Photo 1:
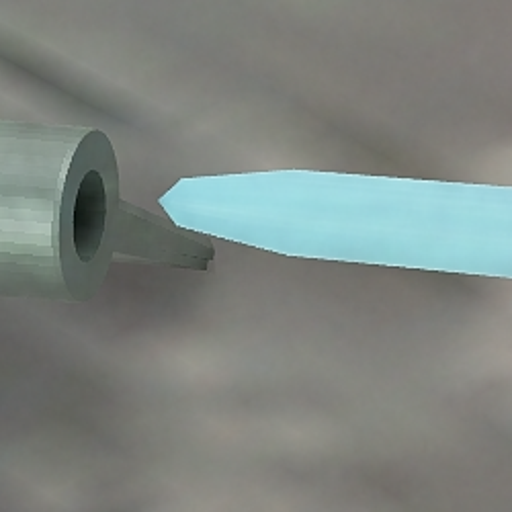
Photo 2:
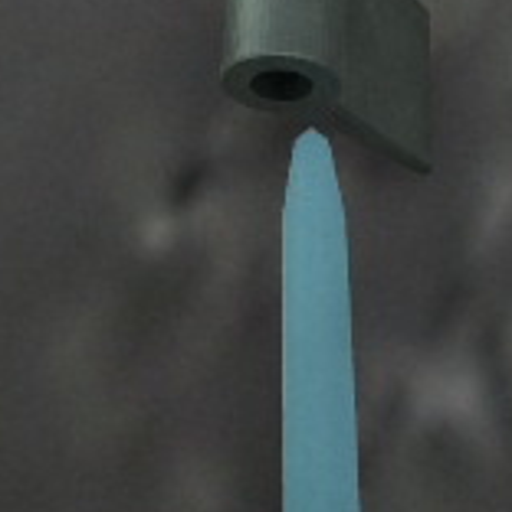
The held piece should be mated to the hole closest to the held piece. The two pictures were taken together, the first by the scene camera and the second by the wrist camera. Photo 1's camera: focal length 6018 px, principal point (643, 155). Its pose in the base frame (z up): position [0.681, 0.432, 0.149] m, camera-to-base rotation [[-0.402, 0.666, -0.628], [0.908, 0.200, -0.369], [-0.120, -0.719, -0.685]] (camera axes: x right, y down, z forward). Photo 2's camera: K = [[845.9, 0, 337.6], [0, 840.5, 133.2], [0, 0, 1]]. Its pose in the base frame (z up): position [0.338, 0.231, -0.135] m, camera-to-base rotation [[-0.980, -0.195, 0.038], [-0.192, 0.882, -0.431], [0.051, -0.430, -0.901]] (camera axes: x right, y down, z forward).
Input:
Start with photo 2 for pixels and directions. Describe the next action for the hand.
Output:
Swing the held piece's tail end 4 deg to the left and 4 deg toward the viewer, pivoting on its leading end. Move the held piece 4.2 mm to the left and 1.3 mm toward the viewer. Then push it straight in.
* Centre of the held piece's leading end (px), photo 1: (158, 200)
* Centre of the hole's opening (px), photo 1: (89, 215)
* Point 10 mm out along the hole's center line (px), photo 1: (190, 225)
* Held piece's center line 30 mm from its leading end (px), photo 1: (469, 228)
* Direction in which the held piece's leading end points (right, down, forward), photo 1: [-0.98, -0.09, 0.17]
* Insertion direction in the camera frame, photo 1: [-0.96, -0.08, 0.26]
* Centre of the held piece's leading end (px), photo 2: (310, 126)
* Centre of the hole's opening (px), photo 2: (281, 86)
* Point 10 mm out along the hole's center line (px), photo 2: (277, 153)
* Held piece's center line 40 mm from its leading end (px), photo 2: (319, 442)
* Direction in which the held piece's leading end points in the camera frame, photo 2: [-0.04, -0.93, 0.37]
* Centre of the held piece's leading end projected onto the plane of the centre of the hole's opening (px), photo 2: (312, 92)
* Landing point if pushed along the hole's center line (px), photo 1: (105, 195)
